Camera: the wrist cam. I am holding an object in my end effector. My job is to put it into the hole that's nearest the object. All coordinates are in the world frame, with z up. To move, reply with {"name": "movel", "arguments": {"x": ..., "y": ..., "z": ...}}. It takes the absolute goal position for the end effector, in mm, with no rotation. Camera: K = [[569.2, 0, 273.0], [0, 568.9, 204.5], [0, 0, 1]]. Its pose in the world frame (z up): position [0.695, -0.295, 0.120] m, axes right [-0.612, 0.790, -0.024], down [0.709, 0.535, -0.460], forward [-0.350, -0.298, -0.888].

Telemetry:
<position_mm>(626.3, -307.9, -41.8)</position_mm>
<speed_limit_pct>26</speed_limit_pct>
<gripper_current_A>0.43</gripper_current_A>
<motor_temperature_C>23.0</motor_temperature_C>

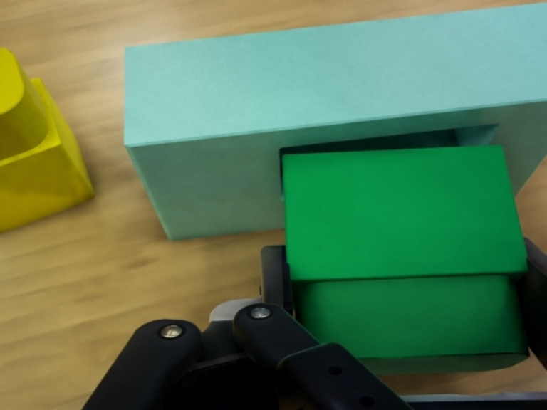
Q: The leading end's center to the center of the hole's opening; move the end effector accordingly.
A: {"name": "movel", "arguments": {"x": 623.5, "y": -310.4, "z": -42.1}}
